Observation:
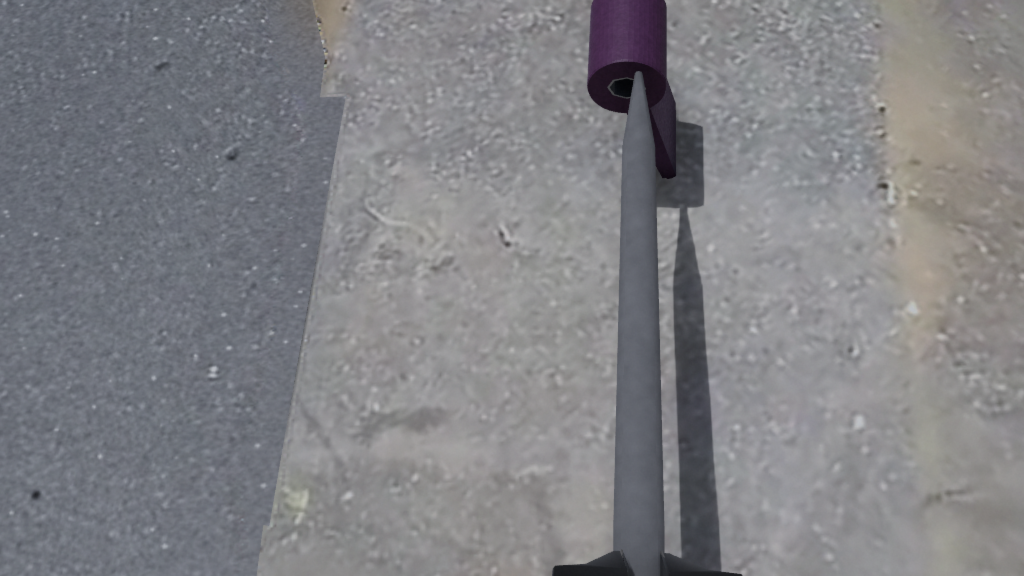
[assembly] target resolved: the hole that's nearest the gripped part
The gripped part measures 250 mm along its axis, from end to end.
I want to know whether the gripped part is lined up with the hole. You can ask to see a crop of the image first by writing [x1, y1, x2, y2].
[540, 0, 720, 180]
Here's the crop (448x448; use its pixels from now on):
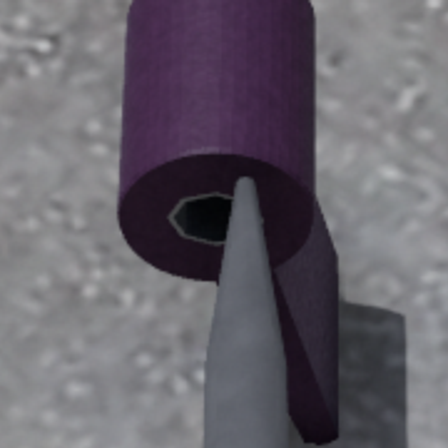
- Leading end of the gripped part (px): (245, 183)
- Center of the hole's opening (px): (215, 219)
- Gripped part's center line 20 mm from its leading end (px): (245, 326)
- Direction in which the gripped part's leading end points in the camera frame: [0.06, -0.82, 0.58]
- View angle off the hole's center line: 49.1°
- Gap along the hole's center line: 0.9 mm
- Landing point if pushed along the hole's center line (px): (245, 177)
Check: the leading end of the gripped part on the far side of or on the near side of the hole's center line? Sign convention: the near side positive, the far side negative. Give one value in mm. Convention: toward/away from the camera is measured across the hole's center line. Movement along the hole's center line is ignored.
6.5
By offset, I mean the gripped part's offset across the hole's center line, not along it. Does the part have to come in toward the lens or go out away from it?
out
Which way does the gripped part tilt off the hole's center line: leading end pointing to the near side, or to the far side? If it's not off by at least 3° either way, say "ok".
Far side
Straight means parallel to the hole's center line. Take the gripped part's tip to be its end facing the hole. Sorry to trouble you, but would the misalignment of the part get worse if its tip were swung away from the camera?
Yes
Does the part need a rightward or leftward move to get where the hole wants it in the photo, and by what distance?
Leftward, 3.0 mm
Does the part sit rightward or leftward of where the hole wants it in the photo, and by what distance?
Rightward, 3.0 mm
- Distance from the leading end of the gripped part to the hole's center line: 7.2 mm
